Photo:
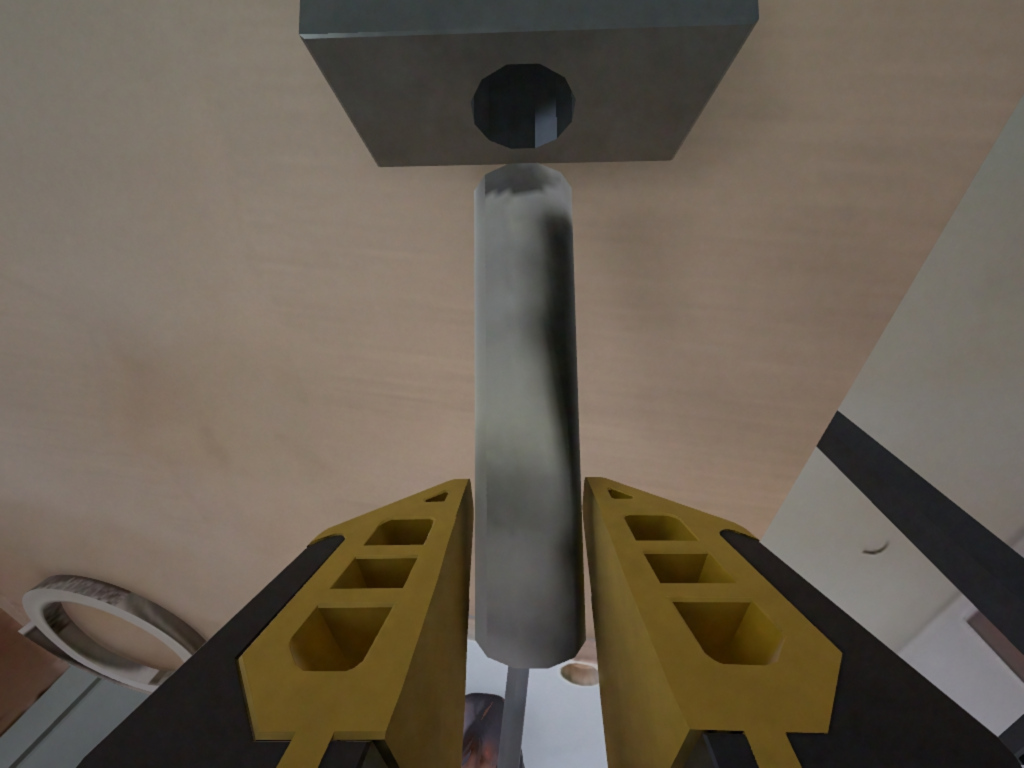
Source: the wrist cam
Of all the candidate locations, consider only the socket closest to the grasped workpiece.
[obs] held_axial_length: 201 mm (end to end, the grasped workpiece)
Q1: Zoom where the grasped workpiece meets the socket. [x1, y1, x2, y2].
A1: [150, 0, 750, 600]
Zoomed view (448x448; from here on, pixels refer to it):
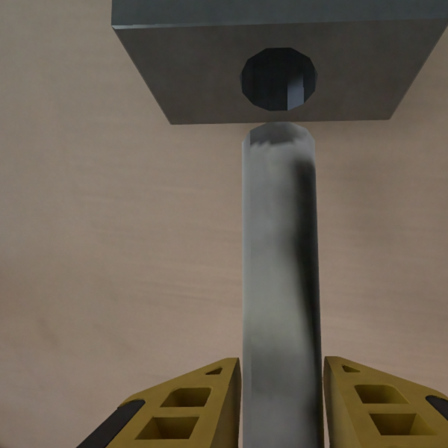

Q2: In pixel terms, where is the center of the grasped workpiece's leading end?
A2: (278, 146)

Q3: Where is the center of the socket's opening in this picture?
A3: (278, 83)

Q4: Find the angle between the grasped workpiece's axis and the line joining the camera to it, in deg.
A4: 56°

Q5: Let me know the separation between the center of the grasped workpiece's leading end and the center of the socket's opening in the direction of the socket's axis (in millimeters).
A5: 23.4 mm

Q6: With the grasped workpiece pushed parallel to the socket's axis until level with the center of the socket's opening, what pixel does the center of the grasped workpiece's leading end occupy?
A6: (277, 87)

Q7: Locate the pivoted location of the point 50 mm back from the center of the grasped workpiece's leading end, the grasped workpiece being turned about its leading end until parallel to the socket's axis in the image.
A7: (279, 280)

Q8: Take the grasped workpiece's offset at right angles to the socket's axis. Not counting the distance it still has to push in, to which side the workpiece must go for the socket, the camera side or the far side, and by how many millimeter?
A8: To the camera side, 1.6 mm.

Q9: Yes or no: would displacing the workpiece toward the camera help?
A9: Yes

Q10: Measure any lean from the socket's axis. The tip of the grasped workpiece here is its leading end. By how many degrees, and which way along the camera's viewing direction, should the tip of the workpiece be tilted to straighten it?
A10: 3° toward the camera

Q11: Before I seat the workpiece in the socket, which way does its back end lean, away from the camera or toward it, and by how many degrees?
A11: Toward the camera, by 3 degrees.

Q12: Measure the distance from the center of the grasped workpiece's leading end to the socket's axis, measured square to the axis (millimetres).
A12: 1.6 mm

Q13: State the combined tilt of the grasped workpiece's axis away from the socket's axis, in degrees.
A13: 3°
